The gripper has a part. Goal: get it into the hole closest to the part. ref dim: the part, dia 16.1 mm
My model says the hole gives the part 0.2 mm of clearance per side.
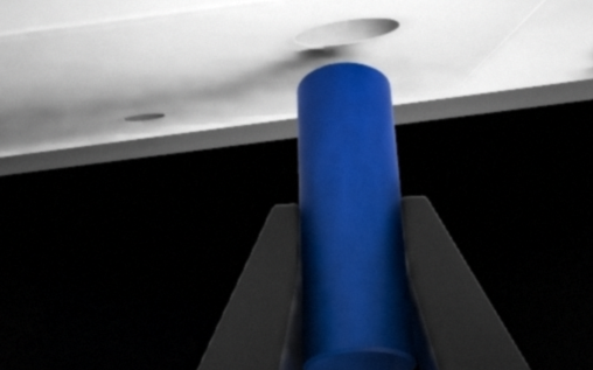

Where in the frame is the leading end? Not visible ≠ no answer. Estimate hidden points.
[343, 89]
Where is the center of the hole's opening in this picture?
[346, 33]
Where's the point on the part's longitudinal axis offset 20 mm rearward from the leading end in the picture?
[349, 190]
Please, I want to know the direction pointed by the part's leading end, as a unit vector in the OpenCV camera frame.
[-0.03, -0.84, 0.55]
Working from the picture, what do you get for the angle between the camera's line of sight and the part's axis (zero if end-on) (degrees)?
54
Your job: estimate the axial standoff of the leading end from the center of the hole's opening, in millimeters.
7.1
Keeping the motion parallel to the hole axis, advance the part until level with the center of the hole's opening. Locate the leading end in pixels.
[338, 49]
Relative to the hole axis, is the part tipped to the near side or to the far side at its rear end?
Near side
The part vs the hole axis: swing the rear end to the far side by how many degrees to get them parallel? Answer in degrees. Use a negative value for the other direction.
27
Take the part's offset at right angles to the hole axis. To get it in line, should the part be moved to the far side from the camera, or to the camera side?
To the camera side, 11.3 mm.
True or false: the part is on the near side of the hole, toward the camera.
False
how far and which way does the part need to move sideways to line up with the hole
1.8 mm right
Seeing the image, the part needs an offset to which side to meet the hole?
The right
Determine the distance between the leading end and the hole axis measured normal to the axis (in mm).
11.5
